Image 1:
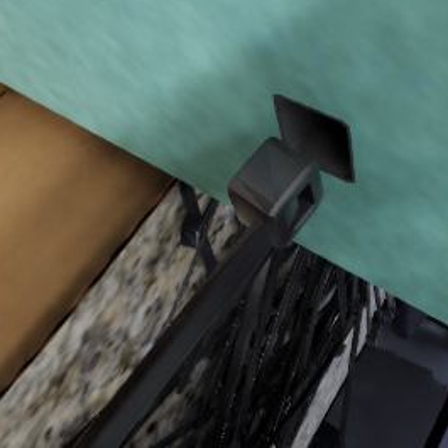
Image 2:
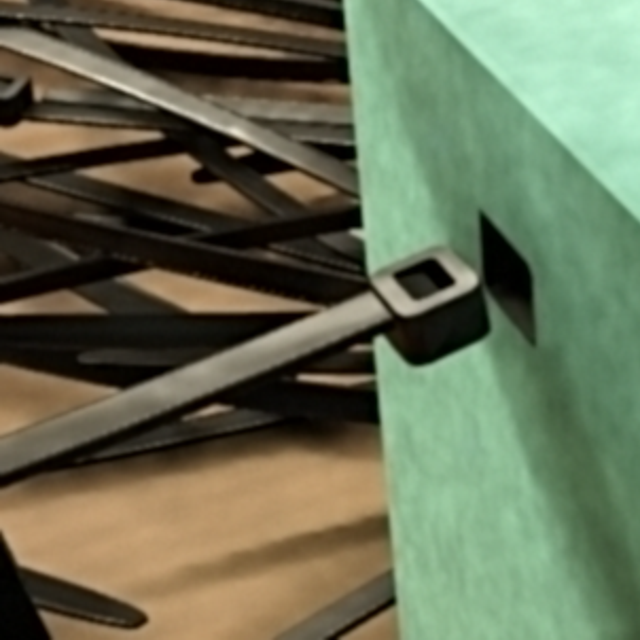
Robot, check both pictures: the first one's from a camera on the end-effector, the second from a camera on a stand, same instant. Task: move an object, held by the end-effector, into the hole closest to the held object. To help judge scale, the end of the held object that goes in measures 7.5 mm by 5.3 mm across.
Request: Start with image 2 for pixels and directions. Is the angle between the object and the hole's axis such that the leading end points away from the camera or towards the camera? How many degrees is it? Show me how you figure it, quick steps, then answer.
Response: Leading end at (475,285)
30 mm back along its center line: (57,445)
If it were straight, that would be at (48,415)
The difference has a component of 1.2 px away from the camera
At about 1.83 px/mm, that's 1.2 / 1.83 = 0.7 mm
Its rear end leans asin(0.7 / 30) = 1° that way, so its leading end points towards the camera
=> Towards, 1 degree

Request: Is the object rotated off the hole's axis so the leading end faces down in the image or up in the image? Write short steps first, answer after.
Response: Leading end at (475,285)
30 mm back along its center line: (57,445)
If it were straight, that would be at (48,415)
The difference has a component of 31.6 px down in the image
At about 14.69 px/mm, that's 31.6 / 14.69 = 2.2 mm
Its rear end leans asin(2.2 / 30) = 4° that way, so its leading end points up in the image
=> Up

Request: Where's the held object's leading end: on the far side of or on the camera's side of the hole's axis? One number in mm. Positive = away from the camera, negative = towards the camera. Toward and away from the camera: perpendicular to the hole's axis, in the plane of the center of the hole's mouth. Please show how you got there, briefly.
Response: Image 2: leading end at (475,285), hole at (506,277)
Image 1: leading end at (302,162), hole at (314,139)
Let g be the gap along the axis, d the offset away from image 2's camera, and s the offset downward in image 2
s ≈ -0.1 mm
In image 2 it looks 2.4 mm out along the axis: 0.95 g + 0.31 d = 2.4
In image 1 it looks 0.2 mm across the axis (right is positive): -0.85 d - 0.52 s = 0.2
Solving: g = 2.6 mm, d = -0.2 mm
=> -0.2
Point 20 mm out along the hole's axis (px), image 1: (187,328)
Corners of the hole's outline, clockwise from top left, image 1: (274,94), (346,125), (352,182), (287,152)
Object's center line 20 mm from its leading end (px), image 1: (157,350)
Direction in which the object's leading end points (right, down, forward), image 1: [0.63, -0.67, 0.40]
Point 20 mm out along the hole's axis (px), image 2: (240,358)
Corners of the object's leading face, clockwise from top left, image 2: (451,236), (492,283), (499,335), (458,288)
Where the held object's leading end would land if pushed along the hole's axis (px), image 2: (507,276)
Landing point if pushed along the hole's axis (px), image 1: (316,141)
